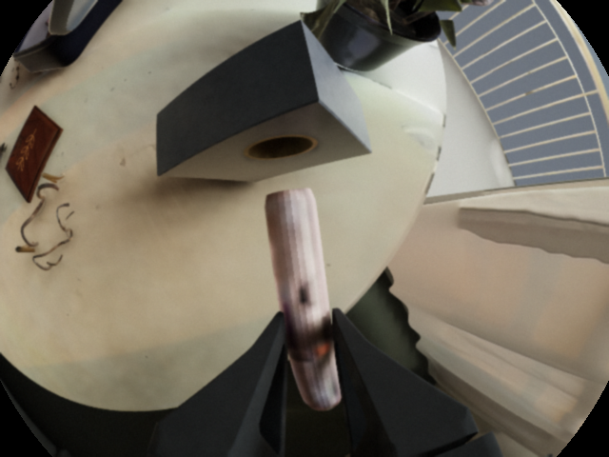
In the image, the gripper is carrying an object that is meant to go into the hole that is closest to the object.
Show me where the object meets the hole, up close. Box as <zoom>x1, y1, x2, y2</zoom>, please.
<zoom>140, 100, 490, 450</zoom>
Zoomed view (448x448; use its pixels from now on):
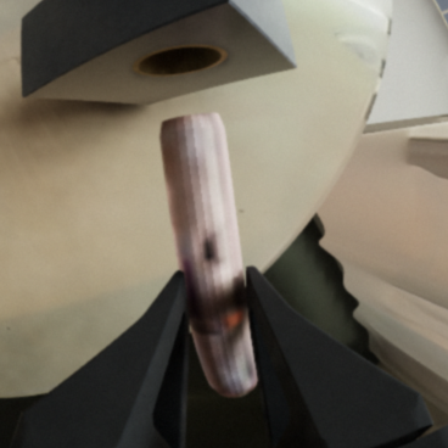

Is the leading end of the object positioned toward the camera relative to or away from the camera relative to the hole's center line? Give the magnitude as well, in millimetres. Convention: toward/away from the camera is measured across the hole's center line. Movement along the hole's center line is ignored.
13 mm away
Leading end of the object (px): x=190, y=118
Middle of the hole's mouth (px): x=180, y=62
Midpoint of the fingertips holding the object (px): x=216, y=280
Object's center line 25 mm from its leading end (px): x=200, y=187
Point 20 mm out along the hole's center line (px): x=189, y=123
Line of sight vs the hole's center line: 72 degrees
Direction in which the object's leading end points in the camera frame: [-0.15, -0.99, -0.03]
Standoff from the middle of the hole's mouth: 17 mm
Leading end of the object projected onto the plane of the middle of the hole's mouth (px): x=183, y=72
